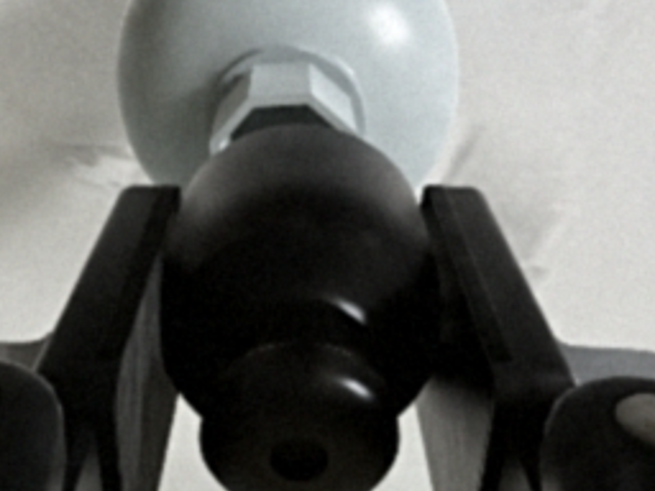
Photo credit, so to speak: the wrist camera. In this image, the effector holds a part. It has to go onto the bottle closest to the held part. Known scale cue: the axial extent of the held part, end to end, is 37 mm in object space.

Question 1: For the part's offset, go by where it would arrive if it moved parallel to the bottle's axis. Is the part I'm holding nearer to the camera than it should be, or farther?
It's nearer than it should be.
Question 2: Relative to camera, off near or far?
Near
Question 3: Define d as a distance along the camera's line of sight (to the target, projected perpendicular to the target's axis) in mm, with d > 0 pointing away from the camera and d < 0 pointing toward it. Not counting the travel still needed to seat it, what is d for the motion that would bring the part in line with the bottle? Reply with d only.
3.1
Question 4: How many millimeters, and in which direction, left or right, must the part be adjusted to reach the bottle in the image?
1.9 mm, left
